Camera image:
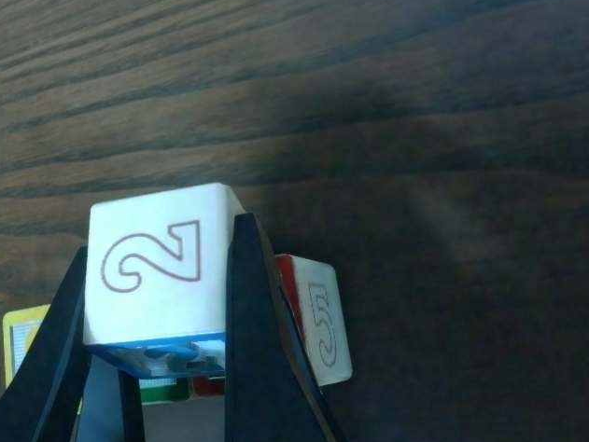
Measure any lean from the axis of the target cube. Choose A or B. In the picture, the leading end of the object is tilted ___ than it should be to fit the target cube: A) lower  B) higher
A

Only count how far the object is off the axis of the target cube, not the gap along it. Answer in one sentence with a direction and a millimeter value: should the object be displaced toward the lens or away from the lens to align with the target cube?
It should be displaced 5.1 mm toward the lens.

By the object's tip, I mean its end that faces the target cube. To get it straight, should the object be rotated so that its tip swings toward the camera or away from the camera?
Toward the camera

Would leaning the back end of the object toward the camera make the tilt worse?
Yes

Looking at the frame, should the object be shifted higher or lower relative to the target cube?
Lower

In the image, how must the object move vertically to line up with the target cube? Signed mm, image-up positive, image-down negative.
-3.6 mm
